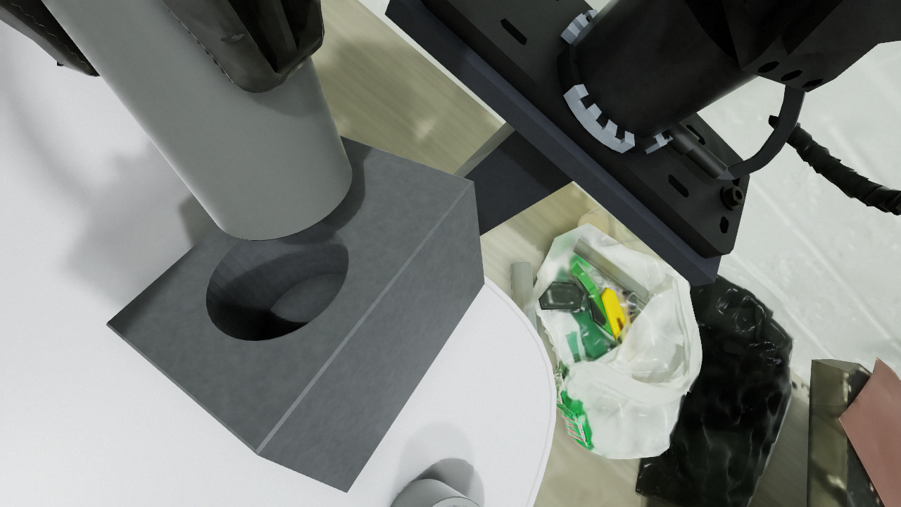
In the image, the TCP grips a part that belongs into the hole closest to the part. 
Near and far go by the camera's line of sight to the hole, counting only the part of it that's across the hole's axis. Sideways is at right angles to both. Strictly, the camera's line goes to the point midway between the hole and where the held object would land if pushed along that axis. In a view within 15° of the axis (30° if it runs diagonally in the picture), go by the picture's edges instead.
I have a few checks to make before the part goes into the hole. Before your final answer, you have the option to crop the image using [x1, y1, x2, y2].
[90, 0, 540, 450]
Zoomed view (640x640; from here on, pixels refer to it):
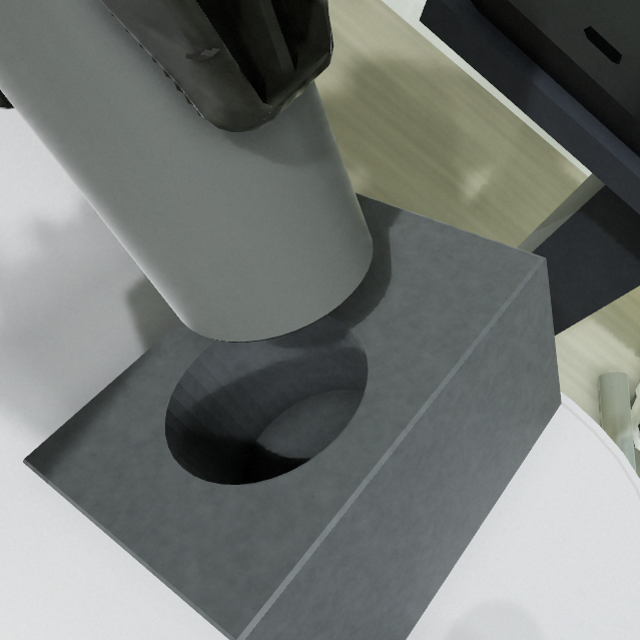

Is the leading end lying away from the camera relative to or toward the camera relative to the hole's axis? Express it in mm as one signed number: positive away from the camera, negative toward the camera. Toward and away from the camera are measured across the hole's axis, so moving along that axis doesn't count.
+6.8

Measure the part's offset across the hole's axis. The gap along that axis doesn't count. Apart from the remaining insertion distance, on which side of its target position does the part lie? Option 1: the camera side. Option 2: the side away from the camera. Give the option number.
2

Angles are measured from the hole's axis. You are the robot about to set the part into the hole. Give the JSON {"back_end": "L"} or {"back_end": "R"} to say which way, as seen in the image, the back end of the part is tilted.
{"back_end": "R"}

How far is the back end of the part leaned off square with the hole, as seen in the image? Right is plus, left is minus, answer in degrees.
2°
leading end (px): [276, 268]
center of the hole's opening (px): [267, 389]
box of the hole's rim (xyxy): [164, 312, 367, 484]
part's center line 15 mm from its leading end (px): [221, 168]
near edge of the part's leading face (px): [318, 322]
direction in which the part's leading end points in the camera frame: [0.10, 0.63, 0.77]
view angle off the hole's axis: 44°
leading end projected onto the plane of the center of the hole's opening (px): [309, 322]
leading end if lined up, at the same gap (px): [226, 338]
